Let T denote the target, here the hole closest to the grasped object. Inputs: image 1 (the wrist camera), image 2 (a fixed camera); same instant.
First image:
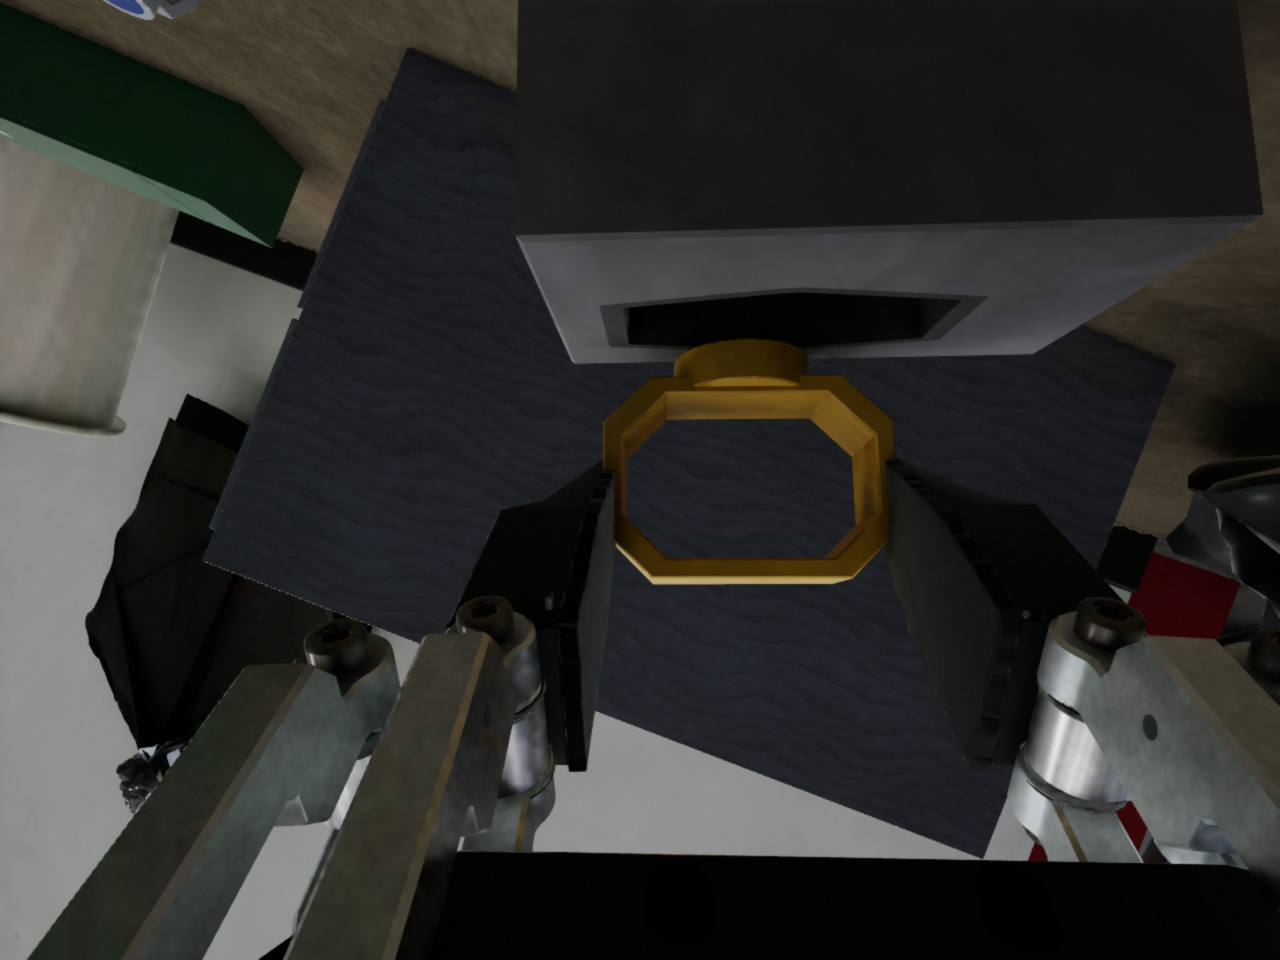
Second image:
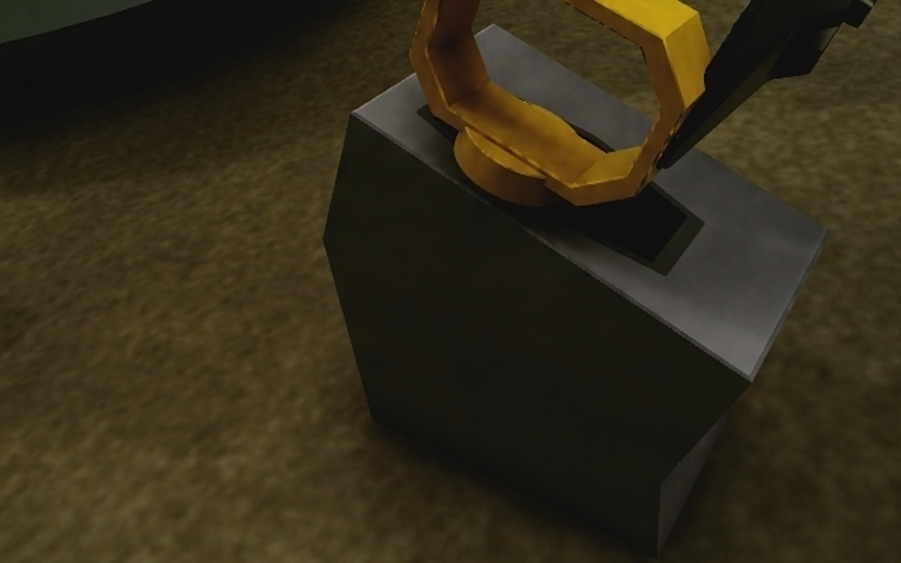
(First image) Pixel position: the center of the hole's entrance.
(781, 324)
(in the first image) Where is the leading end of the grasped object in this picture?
(740, 363)
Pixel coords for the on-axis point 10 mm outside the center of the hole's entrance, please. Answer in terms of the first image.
(784, 383)
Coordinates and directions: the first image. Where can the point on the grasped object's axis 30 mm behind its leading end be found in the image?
(745, 528)
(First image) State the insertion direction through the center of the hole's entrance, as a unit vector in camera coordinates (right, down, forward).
[-0.01, -0.99, 0.13]
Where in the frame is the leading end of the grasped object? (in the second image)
(513, 165)
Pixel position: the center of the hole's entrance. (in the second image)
(560, 167)
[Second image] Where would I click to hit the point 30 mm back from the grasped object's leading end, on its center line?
(574, 25)
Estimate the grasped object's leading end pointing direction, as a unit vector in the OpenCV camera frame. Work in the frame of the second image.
[-0.29, 0.69, 0.67]
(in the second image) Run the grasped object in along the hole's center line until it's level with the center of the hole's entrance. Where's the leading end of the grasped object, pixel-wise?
(508, 177)
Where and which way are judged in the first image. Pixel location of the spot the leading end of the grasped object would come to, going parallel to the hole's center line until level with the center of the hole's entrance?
(740, 346)
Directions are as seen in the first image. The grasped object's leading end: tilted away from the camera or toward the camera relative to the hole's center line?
away
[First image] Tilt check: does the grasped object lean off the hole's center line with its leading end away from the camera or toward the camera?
away
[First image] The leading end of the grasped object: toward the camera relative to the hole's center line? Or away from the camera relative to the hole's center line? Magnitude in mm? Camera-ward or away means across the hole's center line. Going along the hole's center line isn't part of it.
away, 11 mm
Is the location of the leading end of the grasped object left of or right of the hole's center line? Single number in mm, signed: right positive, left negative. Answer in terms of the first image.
-7
